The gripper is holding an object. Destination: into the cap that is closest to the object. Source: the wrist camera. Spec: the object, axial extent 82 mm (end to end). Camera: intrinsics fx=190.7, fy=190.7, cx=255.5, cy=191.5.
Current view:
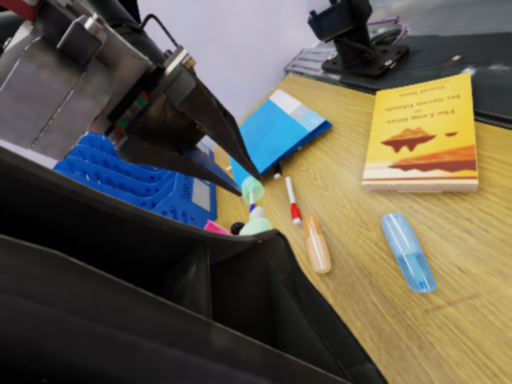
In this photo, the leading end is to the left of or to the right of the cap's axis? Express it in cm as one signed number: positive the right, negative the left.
0.0
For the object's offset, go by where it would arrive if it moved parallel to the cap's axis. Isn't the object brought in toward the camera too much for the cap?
Yes
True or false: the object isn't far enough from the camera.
True
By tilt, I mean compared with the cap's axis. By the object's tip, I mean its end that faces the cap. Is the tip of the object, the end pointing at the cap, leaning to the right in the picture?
Yes
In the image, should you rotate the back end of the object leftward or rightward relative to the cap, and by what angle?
Rightward, 14.0°
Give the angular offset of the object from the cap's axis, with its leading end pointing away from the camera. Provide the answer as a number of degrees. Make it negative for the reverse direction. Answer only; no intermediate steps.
7.9
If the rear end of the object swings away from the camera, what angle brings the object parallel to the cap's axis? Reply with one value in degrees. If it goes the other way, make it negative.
7.9
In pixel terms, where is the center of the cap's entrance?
(254, 195)
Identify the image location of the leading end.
(258, 207)
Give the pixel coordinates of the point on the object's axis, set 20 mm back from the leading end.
(256, 219)
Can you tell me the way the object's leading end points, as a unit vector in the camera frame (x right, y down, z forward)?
[0.08, -0.41, 0.91]
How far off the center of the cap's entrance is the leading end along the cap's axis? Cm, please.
3.6 cm
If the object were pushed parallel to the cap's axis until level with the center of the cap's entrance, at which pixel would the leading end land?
(251, 188)
